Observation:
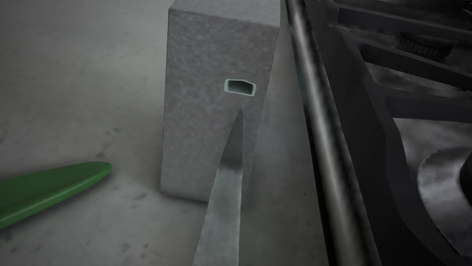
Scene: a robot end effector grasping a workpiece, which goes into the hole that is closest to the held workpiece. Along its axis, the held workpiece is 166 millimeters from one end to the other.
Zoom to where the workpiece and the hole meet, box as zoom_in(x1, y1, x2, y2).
zoom_in(170, 10, 330, 170)
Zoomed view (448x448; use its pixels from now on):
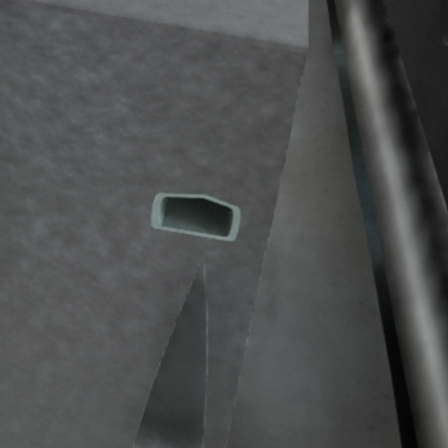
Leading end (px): [202, 260]
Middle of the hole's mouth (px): [196, 214]
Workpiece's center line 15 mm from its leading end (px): [189, 343]
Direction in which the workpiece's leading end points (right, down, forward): [0.09, -0.57, 0.82]
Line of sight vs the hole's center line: 27 deg
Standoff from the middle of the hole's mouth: 21 mm
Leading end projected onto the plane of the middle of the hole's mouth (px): [216, 172]
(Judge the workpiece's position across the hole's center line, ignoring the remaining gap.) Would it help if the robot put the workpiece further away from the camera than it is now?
Yes
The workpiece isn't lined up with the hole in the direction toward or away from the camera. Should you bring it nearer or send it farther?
Farther
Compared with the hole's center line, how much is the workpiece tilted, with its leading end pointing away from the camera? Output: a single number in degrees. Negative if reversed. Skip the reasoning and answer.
-2
